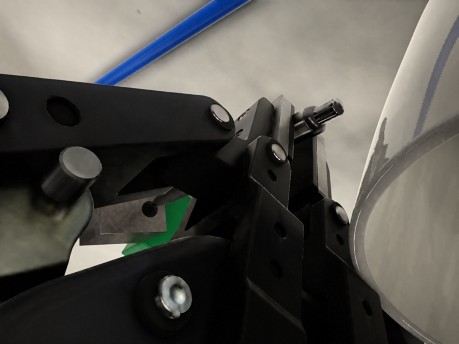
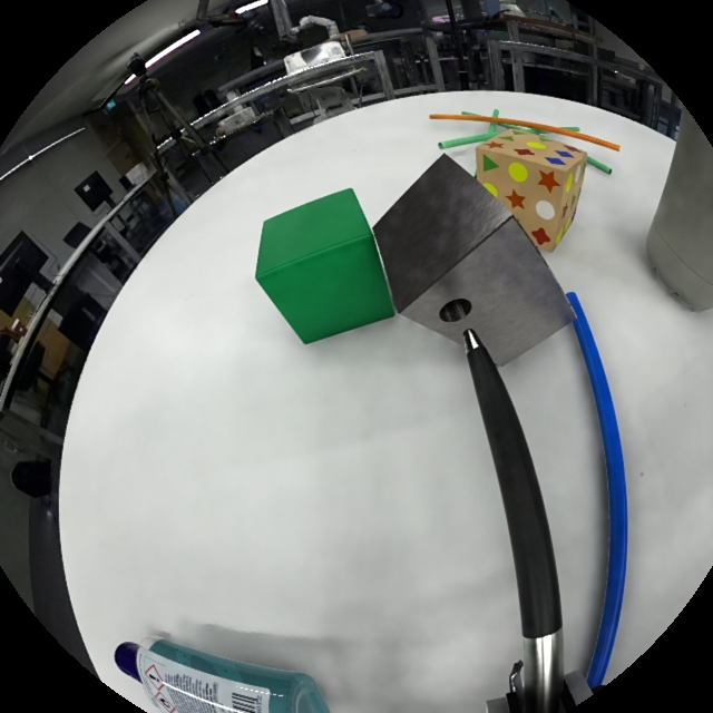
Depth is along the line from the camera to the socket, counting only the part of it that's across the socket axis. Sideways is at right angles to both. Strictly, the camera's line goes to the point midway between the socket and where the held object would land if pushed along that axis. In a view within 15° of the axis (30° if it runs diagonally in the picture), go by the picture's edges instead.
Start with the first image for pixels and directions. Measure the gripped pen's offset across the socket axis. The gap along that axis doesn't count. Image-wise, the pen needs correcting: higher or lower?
Lower
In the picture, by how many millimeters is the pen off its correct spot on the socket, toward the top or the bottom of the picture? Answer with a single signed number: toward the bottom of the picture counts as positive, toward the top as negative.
-2 mm
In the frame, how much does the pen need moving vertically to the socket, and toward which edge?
2 mm, toward the bottom edge
